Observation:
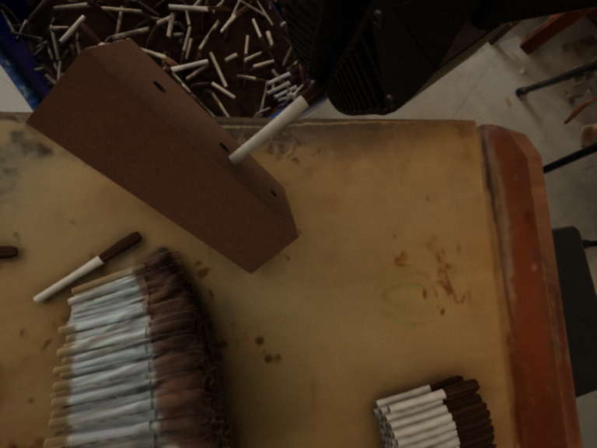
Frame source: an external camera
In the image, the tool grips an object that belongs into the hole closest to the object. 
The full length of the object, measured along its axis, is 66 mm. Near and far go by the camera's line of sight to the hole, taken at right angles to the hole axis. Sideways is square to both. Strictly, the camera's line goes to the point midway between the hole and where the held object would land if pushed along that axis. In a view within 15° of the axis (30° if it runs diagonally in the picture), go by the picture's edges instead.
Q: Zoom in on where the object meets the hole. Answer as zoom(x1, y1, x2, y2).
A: zoom(190, 100, 300, 210)
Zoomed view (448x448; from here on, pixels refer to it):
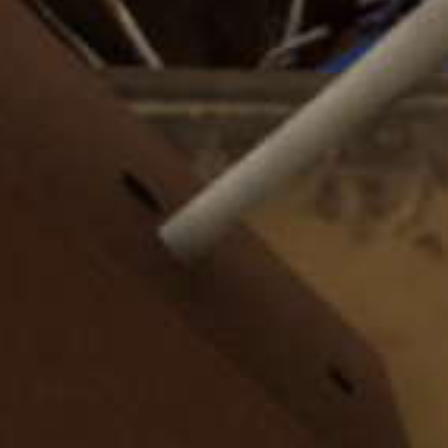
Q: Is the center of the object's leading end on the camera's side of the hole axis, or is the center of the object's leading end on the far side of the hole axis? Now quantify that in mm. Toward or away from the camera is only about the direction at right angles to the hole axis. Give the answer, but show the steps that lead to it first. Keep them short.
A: Leading end at [172, 247], hole at [141, 193]
Gap along the axis ≈ 1.0 mm
Pushed straight in, it lands at [165, 254]
Its miss has a component of 24.1 px towards the camera
Scale that way ≈ 2.47 px/mm
Offset = 24.1 / 2.47 = 9.8 mm
=> Camera's side, 9.8 mm
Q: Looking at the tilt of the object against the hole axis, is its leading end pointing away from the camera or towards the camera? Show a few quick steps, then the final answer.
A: If it were straight, the object would be seen about 74° from end-on
It's seen about 82° from end-on
Its tail end leans 82 - 74 = 8° away from the camera, so its leading end points towards the camera
=> Towards
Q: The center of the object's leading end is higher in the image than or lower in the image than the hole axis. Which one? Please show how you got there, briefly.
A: Leading end at [172, 247], hole at [141, 193]
Gap along the axis ≈ 1.0 mm
Pushed straight in, it lands at [165, 254]
Its miss has a component of 60.5 px down in the image
Scale that way ≈ 9.61 px/mm
Offset = 60.5 / 9.61 = 6.3 mm
=> Lower
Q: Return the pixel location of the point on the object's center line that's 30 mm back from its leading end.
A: [391, 64]
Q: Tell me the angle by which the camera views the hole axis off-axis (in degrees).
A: 75°
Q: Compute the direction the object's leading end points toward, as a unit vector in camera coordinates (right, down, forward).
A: [-0.79, 0.61, 0.11]
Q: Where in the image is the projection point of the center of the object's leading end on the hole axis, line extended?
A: [148, 187]
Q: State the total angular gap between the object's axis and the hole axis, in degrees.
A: 8°
